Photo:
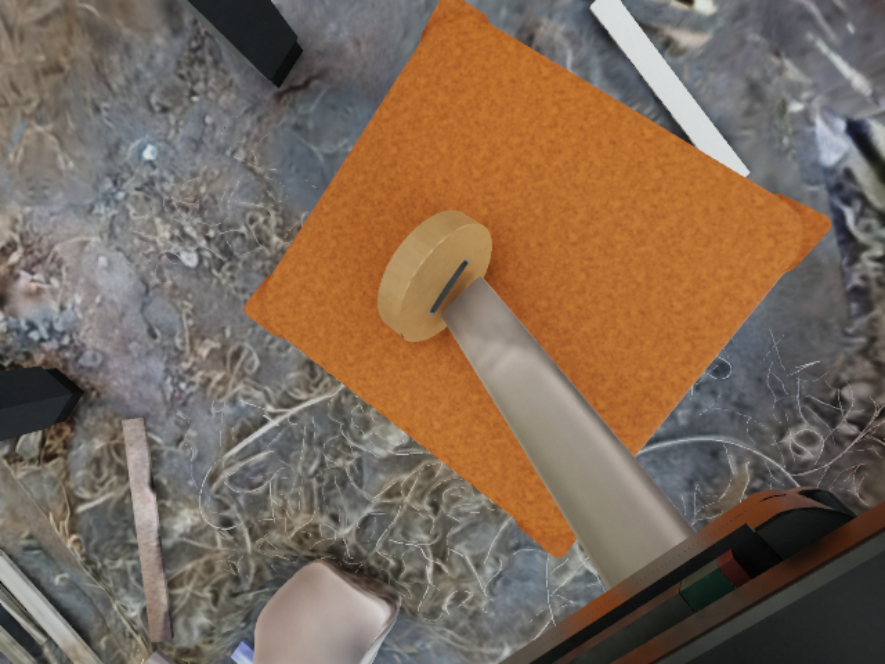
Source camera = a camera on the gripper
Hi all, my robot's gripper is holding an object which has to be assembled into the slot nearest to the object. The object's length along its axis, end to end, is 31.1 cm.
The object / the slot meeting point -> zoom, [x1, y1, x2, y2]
[420, 200, 660, 440]
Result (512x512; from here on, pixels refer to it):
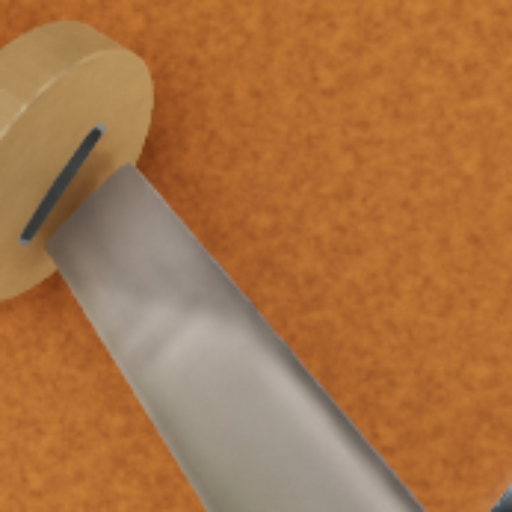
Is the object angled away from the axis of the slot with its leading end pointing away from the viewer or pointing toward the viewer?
away
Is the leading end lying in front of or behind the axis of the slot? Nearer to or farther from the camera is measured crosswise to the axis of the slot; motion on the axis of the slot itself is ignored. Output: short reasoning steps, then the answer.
Leading end at [88, 207], slot at [60, 184]
Gap along the axis ≈ 3.9 mm
Pushed straight in, it lands at [76, 198]
Its miss has a component of 21.4 px away from the viewer
Scale that way ≈ 1.89 px/mm
Offset = 21.4 / 1.89 = 11.3 mm
So: behind
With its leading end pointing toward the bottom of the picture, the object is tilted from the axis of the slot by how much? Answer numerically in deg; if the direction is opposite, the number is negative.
-12
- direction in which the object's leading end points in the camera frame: [-0.35, -0.60, 0.72]
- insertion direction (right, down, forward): [-0.72, -0.57, 0.40]
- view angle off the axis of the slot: 64°
